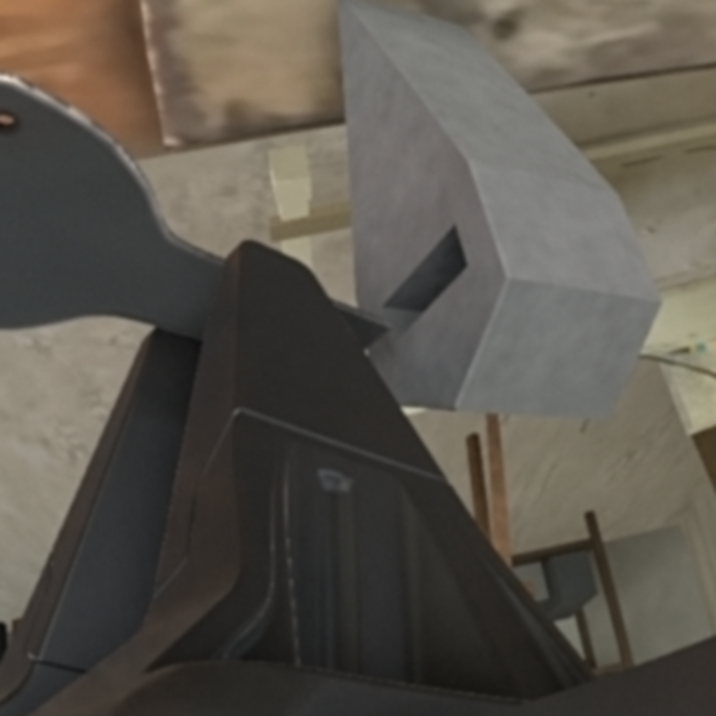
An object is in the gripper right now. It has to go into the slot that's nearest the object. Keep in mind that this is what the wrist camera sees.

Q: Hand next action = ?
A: Swing the object's back end 9° down in the image and 4° away from the camera, pivoting on its leading end. Shift the object 9.9 mm up in the image and 6.1 mm toward the camera. Then slide it straight in.
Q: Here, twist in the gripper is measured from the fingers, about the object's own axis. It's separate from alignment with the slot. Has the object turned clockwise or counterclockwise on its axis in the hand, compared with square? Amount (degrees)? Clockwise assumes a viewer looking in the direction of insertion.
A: 0°
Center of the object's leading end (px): [362, 349]
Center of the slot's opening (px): [422, 287]
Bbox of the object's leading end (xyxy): [334, 321, 393, 375]
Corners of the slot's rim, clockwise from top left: [455, 223], [468, 265], [390, 347], [381, 306]
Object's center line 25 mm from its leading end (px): [214, 302]
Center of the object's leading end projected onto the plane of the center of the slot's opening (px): [391, 352]
